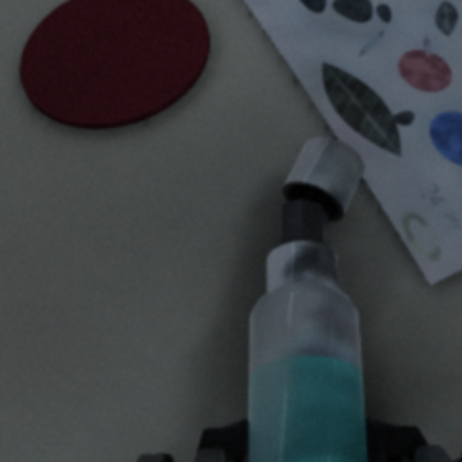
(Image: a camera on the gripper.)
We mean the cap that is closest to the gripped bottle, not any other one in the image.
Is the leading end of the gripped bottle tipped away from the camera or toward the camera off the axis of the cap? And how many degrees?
Away, 13°
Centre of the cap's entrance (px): (312, 202)
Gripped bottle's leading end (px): (300, 215)
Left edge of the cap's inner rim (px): (286, 190)
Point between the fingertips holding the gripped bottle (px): (305, 423)
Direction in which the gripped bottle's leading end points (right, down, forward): [0.00, -0.87, 0.49]
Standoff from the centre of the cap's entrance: 6.9 mm
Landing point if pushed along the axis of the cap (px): (308, 200)
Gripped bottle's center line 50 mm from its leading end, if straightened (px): (243, 333)
